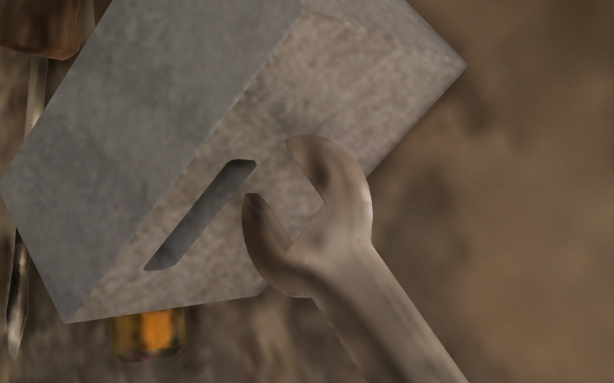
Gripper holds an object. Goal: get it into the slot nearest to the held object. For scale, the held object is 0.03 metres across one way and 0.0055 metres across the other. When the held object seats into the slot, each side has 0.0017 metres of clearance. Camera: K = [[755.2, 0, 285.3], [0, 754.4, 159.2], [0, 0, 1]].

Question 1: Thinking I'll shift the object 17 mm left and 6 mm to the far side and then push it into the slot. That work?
Not yet. Swing the object's back end 4.4° to the far side, pivoting on its leading end. Twist it 4.2° clockwise, as seen from its back end. Then make that move, and guide it straight in.
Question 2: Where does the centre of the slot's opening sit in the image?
(199, 217)
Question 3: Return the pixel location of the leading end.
(271, 166)
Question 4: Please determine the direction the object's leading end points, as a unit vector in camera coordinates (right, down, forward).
[-0.50, -0.69, 0.52]
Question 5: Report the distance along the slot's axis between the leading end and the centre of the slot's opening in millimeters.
3 mm
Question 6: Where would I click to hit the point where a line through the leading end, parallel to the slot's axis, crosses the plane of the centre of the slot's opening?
(263, 156)
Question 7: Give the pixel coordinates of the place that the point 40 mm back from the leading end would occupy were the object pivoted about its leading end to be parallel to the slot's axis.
(394, 335)
